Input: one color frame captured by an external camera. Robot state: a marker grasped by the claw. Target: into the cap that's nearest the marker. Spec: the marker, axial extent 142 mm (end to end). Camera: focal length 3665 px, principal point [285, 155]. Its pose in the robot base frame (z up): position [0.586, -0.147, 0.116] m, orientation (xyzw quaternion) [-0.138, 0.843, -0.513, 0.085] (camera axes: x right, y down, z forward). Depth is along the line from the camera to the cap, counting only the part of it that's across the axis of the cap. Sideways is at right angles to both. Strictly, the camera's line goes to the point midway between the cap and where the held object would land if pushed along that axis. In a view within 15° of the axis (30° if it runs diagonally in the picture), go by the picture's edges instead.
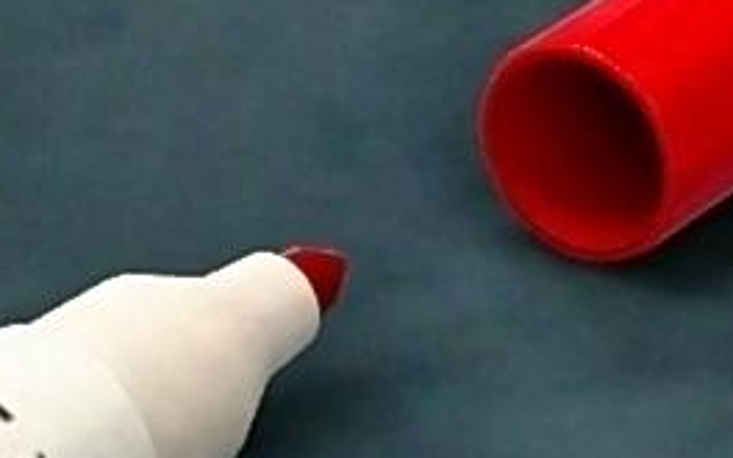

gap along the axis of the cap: 1.85 cm

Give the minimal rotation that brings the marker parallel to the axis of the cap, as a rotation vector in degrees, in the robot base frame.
[0, 0, 0]

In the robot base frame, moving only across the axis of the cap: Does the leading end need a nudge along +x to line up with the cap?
no

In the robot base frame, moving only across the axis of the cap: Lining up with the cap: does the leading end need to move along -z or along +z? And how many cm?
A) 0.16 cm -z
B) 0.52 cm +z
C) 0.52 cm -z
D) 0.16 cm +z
D
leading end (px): [336, 263]

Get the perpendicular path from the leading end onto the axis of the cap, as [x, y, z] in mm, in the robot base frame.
[-5.0, 1.7, 1.6]

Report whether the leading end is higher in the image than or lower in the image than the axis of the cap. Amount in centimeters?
0.25 cm higher

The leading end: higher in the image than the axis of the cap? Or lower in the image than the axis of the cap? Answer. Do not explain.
higher

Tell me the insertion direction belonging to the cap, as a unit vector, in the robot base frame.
[-0.32, -0.95, 0.00]
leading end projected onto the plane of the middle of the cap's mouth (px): [507, 153]

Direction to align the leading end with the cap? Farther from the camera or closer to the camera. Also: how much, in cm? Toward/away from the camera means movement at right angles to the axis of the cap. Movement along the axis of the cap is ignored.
0.50 cm closer

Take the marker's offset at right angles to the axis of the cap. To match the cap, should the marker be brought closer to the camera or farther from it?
Closer
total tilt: 0°
